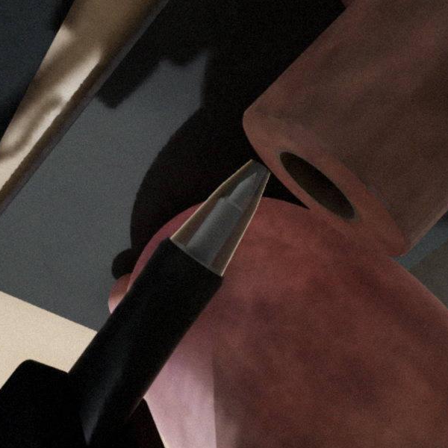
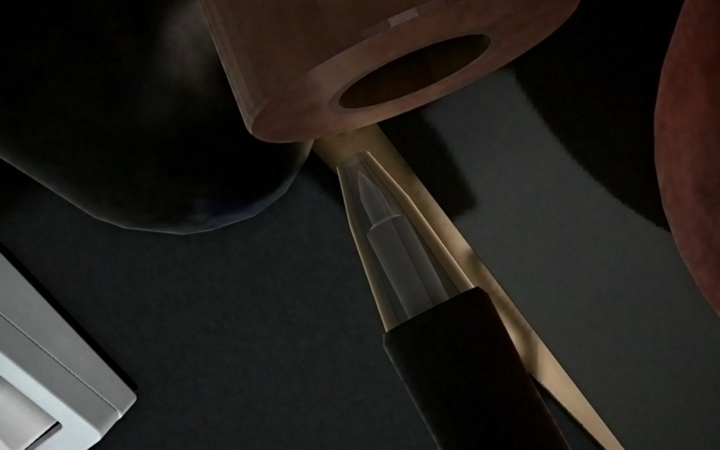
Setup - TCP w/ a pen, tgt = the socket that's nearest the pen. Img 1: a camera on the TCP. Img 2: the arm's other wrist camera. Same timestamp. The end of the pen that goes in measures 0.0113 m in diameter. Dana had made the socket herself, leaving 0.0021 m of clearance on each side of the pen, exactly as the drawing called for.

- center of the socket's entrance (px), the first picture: [315, 185]
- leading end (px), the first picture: [260, 166]
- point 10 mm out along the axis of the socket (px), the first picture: [273, 229]
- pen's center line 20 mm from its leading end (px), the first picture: [184, 273]
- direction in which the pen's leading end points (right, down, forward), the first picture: [0.58, -0.81, 0.05]
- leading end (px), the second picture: [352, 160]
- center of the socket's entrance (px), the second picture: [414, 73]
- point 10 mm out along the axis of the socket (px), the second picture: [453, 171]
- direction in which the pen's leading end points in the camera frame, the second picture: [-0.44, -0.88, 0.18]
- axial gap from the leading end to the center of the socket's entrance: 4.9 mm
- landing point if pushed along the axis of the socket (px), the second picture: [335, 116]
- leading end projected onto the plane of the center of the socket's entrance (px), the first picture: [282, 144]

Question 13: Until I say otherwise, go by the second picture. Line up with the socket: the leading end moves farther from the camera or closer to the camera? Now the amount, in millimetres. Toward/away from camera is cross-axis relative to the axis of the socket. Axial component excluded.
4.0 mm closer

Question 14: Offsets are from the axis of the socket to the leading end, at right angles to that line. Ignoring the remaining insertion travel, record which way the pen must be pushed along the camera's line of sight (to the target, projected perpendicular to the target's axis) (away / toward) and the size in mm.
Toward, 4.0 mm

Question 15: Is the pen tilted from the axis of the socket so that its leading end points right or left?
left

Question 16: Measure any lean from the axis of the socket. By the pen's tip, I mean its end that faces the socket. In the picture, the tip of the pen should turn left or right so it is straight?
right

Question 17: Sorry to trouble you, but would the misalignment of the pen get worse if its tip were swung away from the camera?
Yes

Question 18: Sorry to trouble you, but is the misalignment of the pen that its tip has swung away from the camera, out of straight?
Yes
